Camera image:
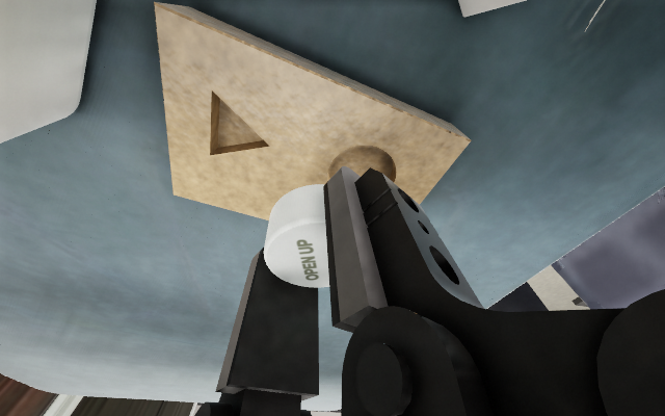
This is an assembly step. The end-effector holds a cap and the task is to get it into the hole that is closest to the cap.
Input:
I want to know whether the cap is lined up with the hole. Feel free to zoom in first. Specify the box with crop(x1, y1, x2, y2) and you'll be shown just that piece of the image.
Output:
crop(150, 10, 440, 300)
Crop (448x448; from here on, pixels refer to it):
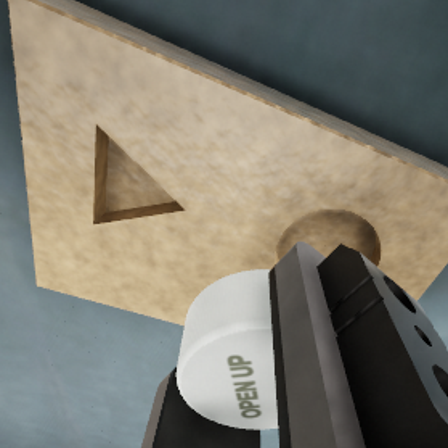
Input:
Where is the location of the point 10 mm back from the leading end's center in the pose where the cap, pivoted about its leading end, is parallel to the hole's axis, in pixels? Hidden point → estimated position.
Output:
(259,368)
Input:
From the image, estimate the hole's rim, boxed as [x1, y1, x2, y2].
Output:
[274, 209, 381, 300]
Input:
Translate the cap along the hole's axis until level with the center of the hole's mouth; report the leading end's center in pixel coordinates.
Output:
(270,236)
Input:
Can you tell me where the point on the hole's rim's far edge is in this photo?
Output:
(327,300)
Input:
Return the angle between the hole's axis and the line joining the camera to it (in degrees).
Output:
32
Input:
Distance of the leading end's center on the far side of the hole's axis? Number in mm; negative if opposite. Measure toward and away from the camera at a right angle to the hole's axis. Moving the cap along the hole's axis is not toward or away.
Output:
-9
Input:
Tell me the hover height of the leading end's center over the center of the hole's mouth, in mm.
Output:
41
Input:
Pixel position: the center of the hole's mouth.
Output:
(327,259)
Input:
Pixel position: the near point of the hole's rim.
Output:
(327,208)
